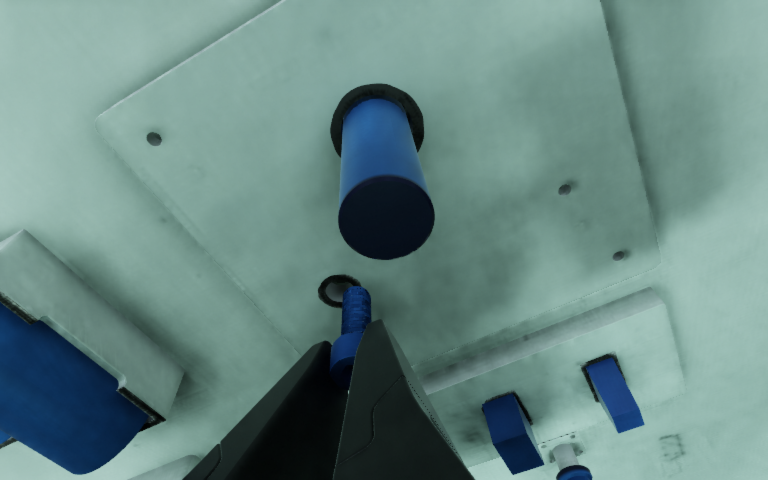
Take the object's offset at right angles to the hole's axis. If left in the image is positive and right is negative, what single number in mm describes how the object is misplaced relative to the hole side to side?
-5 mm
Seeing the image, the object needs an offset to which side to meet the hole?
The left
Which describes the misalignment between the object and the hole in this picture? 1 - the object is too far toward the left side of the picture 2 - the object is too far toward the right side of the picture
2
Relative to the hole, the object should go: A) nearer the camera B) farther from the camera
B
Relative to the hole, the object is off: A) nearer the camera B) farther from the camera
A
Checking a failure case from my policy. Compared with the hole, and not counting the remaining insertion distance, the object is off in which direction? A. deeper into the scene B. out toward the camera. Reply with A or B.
B
